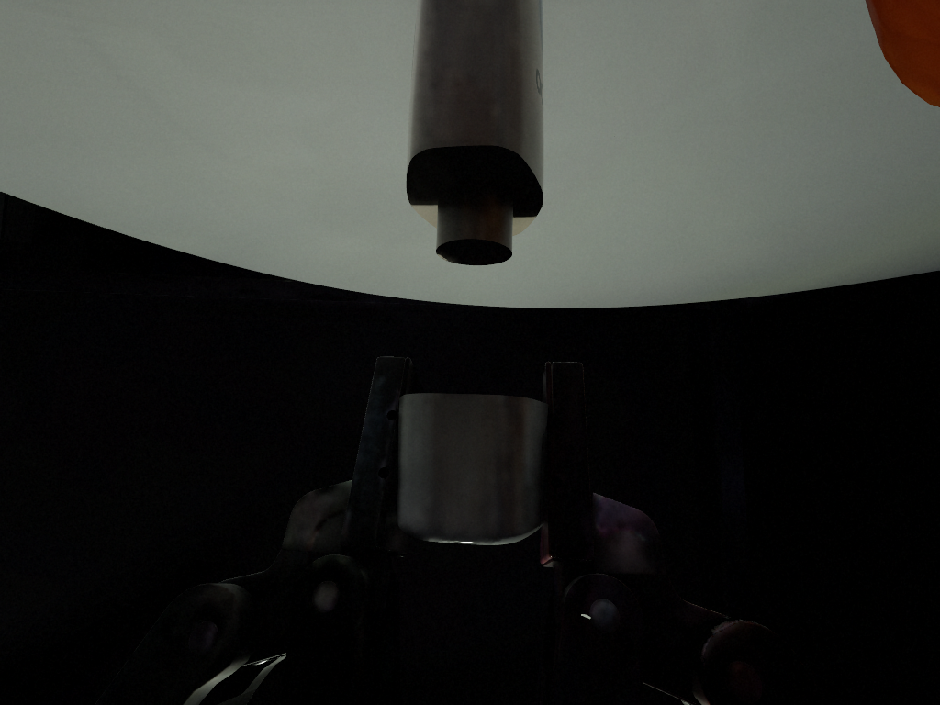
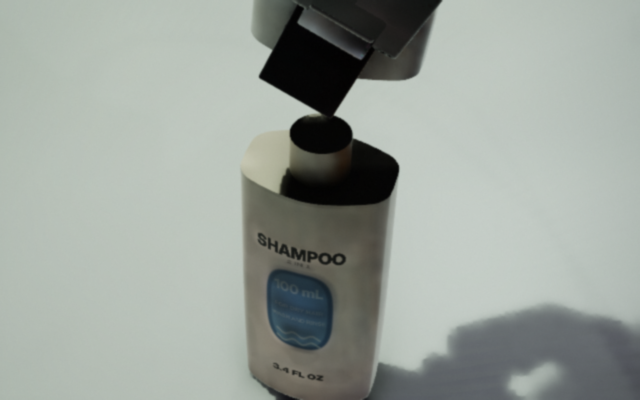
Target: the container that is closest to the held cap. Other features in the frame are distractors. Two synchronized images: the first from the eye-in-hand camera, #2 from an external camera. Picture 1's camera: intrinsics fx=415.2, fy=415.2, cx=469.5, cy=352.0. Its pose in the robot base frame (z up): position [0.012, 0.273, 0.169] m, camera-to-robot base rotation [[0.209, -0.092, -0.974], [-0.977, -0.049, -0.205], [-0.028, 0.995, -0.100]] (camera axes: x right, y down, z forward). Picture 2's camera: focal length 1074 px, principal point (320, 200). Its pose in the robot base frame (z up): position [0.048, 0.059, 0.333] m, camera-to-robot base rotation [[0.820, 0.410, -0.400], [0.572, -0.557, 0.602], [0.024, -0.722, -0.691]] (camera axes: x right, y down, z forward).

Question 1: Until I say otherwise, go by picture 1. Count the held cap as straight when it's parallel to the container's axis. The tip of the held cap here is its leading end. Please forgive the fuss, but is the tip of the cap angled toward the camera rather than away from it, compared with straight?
No

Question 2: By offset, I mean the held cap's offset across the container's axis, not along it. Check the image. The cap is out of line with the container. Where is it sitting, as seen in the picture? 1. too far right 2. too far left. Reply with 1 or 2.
1

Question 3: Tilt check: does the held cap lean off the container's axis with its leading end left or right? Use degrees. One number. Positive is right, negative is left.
0.2

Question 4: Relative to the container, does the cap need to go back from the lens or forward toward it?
Back from the lens, 5.0 mm.

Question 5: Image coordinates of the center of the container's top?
(474, 254)

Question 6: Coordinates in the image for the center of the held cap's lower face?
(476, 405)

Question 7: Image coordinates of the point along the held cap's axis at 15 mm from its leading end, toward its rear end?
(474, 477)

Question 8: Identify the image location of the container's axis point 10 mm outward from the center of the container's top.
(472, 295)

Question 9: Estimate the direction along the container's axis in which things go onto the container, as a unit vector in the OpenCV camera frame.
[0.03, -0.99, 0.10]

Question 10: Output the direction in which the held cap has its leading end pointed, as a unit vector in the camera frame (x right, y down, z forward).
[0.03, -0.98, 0.21]

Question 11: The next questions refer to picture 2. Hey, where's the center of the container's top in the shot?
(321, 133)

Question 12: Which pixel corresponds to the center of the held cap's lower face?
(339, 37)

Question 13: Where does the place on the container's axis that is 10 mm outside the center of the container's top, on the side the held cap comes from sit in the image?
(321, 105)

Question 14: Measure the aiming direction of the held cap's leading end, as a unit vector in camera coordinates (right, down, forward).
[-0.12, 0.69, 0.71]

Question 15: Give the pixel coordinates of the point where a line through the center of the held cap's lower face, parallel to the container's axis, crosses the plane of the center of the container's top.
(335, 140)

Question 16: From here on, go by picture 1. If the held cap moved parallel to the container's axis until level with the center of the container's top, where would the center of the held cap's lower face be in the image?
(480, 246)

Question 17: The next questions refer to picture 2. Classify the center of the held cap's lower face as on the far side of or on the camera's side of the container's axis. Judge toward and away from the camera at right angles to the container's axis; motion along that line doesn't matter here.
camera's side

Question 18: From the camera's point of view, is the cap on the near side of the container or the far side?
The near side.
